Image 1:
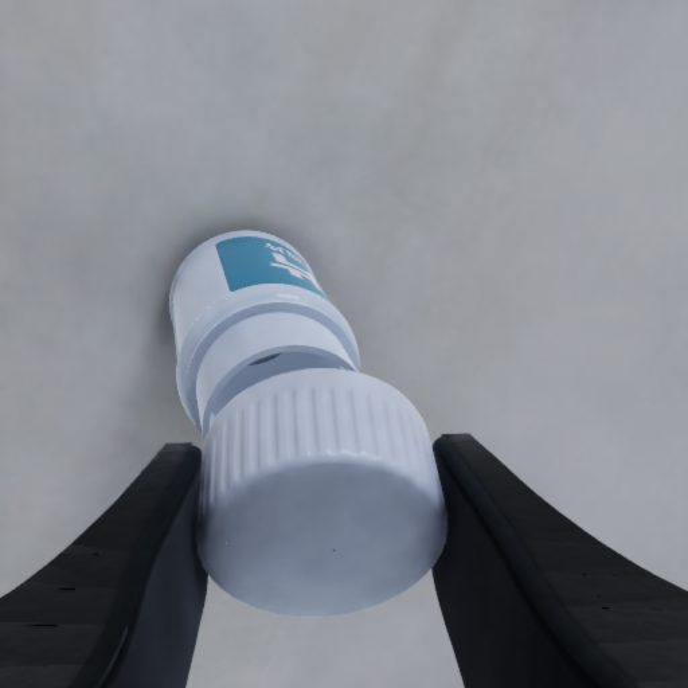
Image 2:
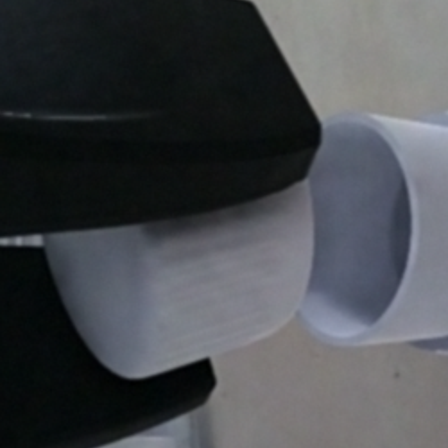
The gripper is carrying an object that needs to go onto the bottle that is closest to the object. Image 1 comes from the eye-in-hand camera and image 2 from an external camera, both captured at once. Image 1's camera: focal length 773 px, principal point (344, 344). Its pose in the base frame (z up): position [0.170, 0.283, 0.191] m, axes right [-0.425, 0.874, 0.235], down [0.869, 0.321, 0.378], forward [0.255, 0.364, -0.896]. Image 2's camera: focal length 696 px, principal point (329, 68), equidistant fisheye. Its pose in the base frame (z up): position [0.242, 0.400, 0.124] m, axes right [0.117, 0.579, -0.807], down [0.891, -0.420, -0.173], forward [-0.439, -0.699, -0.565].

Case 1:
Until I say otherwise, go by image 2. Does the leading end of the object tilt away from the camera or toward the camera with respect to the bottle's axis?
away
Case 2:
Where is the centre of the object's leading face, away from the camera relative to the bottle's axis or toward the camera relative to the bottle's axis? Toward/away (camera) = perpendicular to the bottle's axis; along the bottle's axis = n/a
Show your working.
Image 2: leading end at (219, 191), bottle at (337, 228)
Image 1: leading end at (316, 454), bottle at (289, 424)
Let g be the gap along the axis, d the offset away from image 2's camera, and s the offset downward in image 2
s ≈ -3.5 mm
In image 2 it looks 14.1 mm out along the axis: 0.8 g + 0.6 d + 0.01 s = 14.1
In image 1 it looks 6.0 mm out along the axis: 0.5 g - 0.74 d + 0.44 s = 6.0
Solving: g = 16.8 mm, d = 1.2 mm
So: away
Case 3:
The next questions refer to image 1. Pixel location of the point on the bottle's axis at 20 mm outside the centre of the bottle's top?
(311, 485)
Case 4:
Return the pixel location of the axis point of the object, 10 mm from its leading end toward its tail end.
(320, 502)
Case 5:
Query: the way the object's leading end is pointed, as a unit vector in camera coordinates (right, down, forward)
[-0.09, -0.60, 0.80]
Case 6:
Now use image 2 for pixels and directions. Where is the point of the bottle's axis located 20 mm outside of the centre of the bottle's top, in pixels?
(197, 219)
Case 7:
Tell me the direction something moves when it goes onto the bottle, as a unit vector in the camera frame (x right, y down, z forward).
[0.81, 0.17, 0.56]
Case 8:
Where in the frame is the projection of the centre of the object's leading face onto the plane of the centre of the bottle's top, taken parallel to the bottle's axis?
(333, 201)
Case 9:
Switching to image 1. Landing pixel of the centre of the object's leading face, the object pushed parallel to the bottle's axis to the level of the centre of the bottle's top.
(297, 407)
